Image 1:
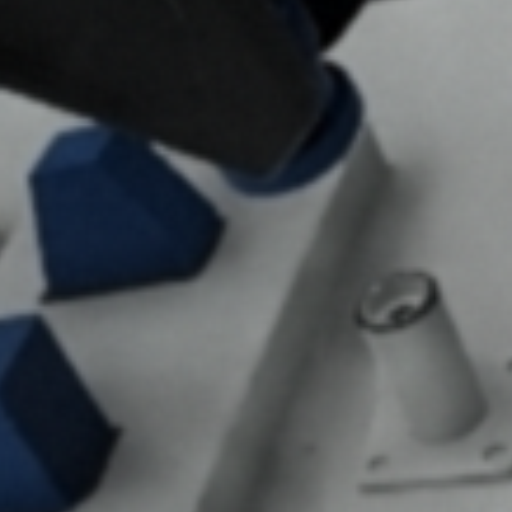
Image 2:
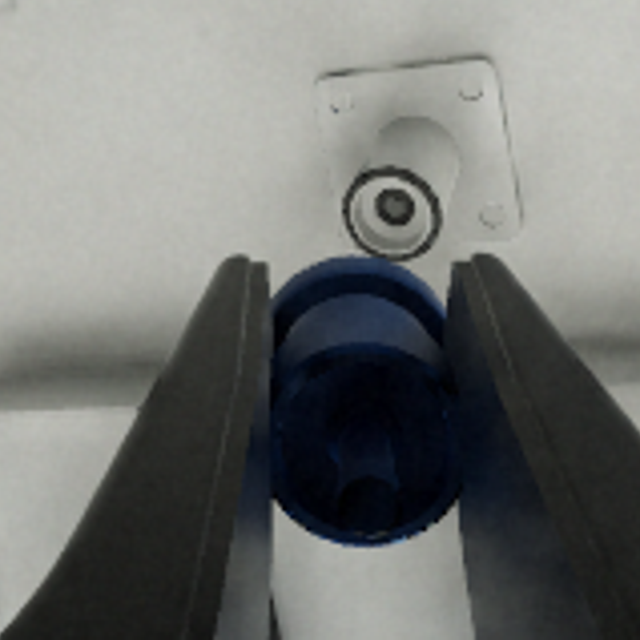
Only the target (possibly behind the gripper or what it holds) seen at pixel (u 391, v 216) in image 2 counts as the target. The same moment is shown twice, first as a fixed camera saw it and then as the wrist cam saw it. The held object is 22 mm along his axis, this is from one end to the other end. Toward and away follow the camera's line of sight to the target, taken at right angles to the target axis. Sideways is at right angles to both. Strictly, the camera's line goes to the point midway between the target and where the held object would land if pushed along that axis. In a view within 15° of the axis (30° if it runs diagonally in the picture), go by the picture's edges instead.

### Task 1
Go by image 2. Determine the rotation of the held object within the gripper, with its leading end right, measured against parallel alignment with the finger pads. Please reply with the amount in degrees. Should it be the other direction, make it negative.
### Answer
0
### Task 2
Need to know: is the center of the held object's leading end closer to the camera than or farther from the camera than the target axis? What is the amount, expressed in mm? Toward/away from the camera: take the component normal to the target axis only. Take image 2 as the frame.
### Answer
farther, 2.5 mm
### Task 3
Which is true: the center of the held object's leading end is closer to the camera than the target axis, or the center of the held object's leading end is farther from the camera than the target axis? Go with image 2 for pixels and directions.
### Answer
farther
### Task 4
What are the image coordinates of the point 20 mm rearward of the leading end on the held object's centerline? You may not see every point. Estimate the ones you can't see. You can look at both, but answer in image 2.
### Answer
[369, 491]
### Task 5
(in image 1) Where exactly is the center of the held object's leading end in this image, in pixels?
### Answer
[292, 138]
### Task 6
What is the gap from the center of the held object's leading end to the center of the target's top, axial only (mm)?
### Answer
19.0 mm
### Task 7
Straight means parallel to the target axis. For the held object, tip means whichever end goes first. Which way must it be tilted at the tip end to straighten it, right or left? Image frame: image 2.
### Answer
right
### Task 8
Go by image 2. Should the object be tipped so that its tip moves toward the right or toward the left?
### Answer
Its tip should move toward the right.
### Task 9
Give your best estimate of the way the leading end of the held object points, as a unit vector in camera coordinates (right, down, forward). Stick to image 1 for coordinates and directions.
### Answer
[0.27, 0.59, 0.76]
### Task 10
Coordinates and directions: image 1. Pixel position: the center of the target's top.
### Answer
[394, 298]
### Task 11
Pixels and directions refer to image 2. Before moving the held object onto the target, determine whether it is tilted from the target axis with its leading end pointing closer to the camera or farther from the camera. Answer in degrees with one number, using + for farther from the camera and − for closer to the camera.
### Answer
7
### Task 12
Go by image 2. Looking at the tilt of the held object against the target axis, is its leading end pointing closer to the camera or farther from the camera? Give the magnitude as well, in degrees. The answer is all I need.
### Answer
farther, 7°
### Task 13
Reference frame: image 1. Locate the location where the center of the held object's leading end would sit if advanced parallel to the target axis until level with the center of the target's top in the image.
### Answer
[368, 301]
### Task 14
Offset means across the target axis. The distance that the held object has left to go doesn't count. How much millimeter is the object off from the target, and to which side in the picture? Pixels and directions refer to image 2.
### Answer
1.3 mm to the right
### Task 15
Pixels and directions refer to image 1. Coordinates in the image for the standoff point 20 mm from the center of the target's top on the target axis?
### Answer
[316, 124]
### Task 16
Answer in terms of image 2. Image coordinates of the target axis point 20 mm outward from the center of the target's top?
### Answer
[348, 317]
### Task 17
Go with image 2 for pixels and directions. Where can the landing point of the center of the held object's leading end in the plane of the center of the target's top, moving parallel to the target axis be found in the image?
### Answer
[394, 248]
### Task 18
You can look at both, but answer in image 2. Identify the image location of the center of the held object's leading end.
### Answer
[355, 348]
